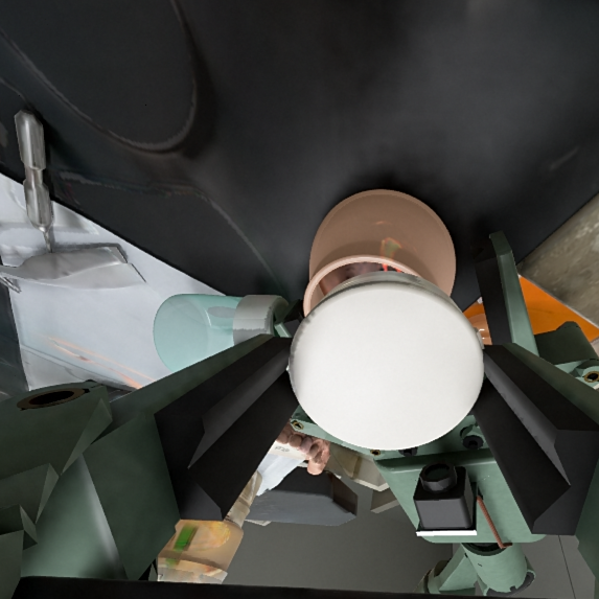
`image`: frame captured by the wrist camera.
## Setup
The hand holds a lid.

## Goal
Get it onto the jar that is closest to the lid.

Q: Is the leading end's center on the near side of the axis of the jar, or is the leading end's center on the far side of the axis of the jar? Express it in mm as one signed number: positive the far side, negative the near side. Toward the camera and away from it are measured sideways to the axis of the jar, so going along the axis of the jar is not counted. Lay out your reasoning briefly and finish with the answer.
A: Leading end at [387, 353], jar at [371, 321]
Gap along the axis ≈ 10.6 mm
Pushed straight on, it lands at [390, 334]
Its miss has a component of 8.8 px to the far side
Scale that way ≈ 2.14 px/mm
Offset = 8.8 / 2.14 = 4.1 mm
So: 4.1
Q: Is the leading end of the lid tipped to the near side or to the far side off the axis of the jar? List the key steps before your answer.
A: Leading end at [387, 353]
10 mm back along its center line: [386, 367]
If it were straight, that would be at [384, 374]
The difference has a component of 5.9 px to the near side
At about 2.13 px/mm, that's 5.9 / 2.13 = 2.8 mm
Its tail end leans asin(2.8 / 10) = 16° that way, so its leading end points to the far side
So: far side
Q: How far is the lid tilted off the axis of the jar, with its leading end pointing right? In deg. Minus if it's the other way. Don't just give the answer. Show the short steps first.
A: Leading end at [387, 353]
10 mm back along its center line: [386, 367]
If it were straight, that would be at [384, 374]
The difference has a component of 1.0 px right
At about 3.1 px/mm, that's 1.0 / 3.1 = 0.3 mm
Its tail end leans asin(0.3 / 10) = 2° that way, so its leading end points left
So: -2
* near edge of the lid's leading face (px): [403, 271]
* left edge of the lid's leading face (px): [305, 339]
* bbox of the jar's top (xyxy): [302, 256, 439, 368]
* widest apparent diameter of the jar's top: 140 px
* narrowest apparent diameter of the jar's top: 111 px
